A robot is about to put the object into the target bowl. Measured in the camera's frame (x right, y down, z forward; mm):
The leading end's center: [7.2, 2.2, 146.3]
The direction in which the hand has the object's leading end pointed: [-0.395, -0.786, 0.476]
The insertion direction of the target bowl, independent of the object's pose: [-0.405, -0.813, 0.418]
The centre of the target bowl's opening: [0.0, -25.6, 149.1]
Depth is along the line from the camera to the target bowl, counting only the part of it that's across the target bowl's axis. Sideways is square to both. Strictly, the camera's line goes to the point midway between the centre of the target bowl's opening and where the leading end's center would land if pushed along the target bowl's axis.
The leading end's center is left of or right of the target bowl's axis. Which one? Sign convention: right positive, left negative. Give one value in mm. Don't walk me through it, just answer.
-6.5

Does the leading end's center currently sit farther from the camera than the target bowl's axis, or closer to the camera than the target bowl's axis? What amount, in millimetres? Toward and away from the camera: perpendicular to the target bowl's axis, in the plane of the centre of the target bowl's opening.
Farther, 8.8 mm

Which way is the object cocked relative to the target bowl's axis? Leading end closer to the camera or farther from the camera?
Farther
